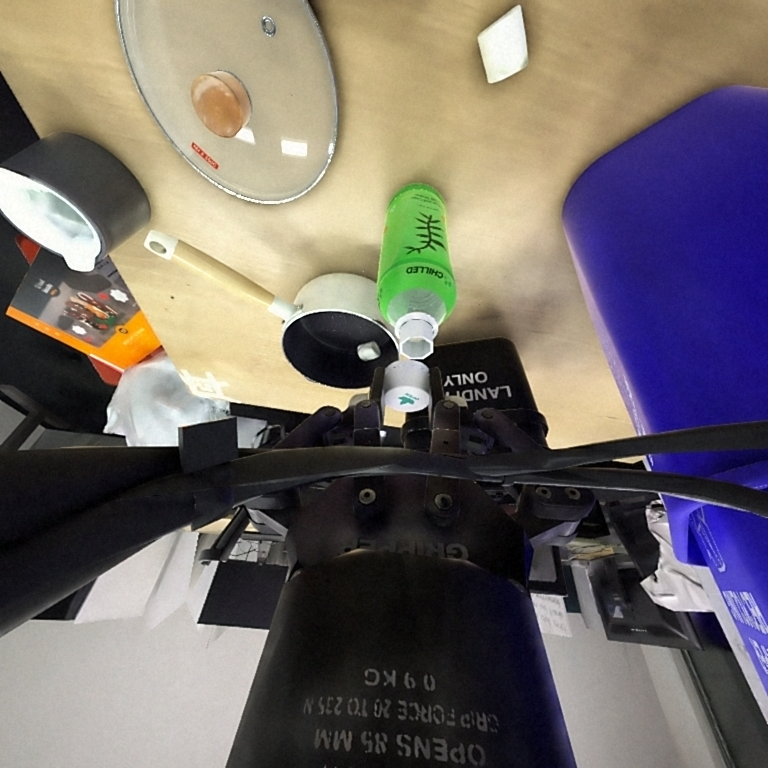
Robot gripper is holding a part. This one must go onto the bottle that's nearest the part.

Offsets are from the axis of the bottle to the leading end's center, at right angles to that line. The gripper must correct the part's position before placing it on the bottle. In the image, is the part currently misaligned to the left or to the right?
To the left

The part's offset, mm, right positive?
-6 mm

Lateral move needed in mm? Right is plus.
6 mm

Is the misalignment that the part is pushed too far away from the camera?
No
